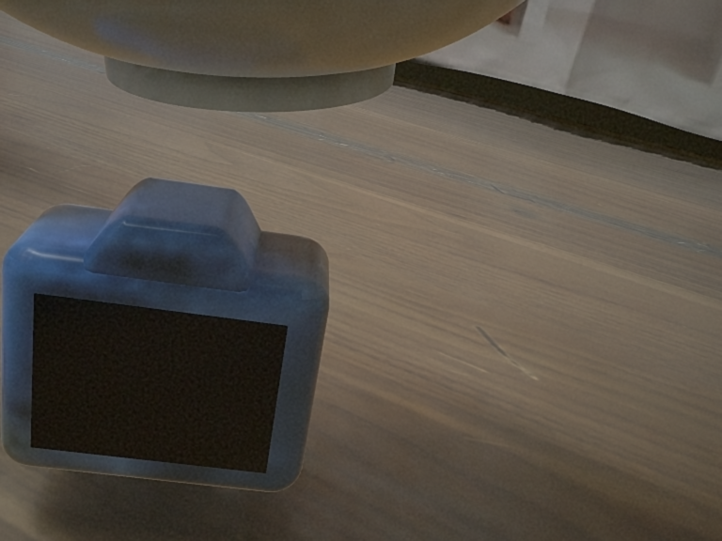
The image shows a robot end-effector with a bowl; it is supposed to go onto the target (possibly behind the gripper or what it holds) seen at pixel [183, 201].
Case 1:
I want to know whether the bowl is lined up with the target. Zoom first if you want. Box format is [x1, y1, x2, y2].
[0, 10, 400, 410]
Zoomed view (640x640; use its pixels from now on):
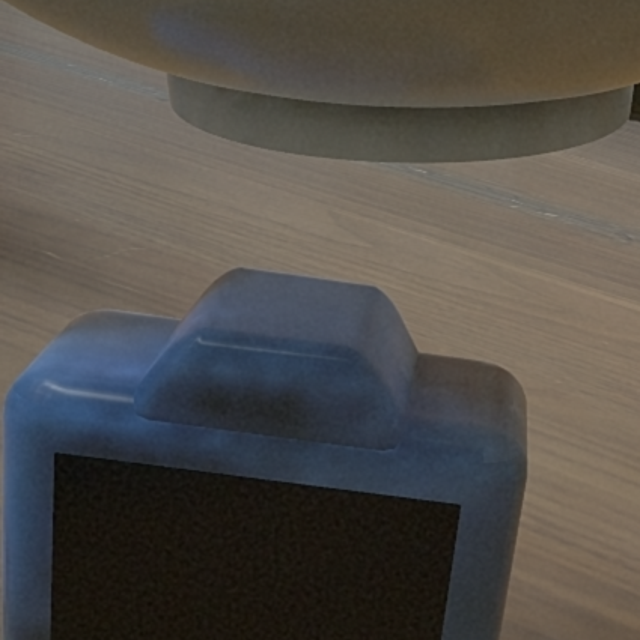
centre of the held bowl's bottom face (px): x=404, y=98
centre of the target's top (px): x=293, y=305
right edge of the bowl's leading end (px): x=628, y=104
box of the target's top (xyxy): [180, 259, 389, 359]
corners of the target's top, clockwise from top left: x=229, y=259, x=389, y=282, x=367, y=359, x=180, y=332
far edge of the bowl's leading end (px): x=403, y=49
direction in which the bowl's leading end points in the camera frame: [-0.05, 0.89, 0.45]
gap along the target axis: 28.1 mm
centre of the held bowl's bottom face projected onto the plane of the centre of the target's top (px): x=378, y=314
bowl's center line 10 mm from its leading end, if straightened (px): x=414, y=14

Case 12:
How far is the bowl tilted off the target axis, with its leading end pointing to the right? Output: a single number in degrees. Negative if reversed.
7

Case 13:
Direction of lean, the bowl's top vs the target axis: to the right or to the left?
left

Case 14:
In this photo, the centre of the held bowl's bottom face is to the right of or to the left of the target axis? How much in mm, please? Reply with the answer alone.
10.8 mm right

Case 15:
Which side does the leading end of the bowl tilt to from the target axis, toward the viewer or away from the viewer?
away

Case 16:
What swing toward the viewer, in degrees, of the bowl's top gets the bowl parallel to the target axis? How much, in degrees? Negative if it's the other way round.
-3
